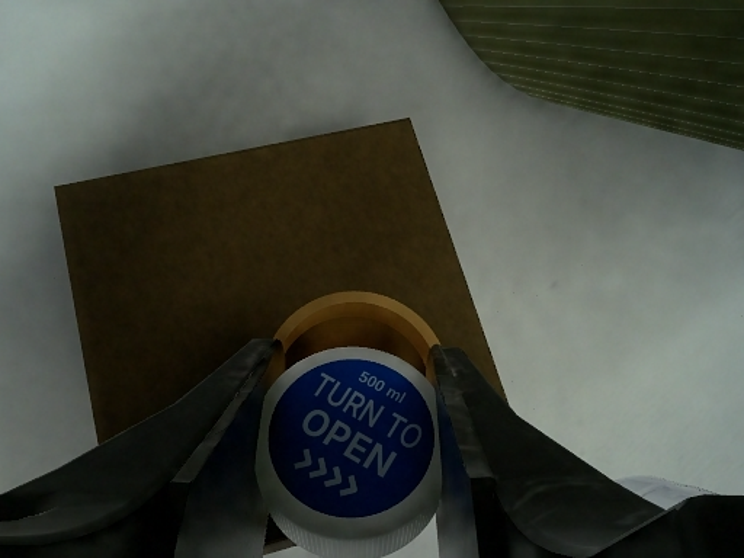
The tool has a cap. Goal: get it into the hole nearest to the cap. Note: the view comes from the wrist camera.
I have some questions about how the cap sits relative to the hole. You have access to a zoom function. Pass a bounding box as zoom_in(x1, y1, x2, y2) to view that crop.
zoom_in(170, 168, 560, 558)
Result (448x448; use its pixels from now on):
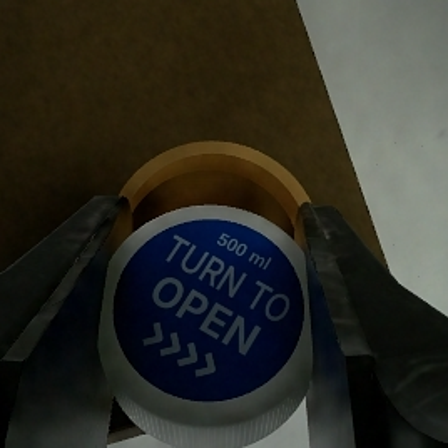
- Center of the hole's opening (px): [215, 242]
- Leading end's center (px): [210, 342]
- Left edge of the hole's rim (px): [119, 240]
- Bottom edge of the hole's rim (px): [214, 339]
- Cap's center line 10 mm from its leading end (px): [209, 318]
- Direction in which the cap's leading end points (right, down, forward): [0.00, 0.51, 0.86]
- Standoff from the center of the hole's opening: 19 mm
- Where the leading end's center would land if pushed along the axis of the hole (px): [201, 361]
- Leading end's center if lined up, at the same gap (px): [225, 210]
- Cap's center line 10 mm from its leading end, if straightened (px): [216, 330]
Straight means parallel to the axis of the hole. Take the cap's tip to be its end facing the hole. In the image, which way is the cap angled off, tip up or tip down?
Tip down
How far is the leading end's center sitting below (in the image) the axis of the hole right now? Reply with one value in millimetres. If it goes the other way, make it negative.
20
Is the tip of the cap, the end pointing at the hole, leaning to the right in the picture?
Yes
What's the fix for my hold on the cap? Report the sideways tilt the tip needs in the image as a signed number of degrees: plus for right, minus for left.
-5°
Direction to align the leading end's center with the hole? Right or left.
Right
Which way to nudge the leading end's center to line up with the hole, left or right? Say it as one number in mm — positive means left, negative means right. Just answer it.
-2
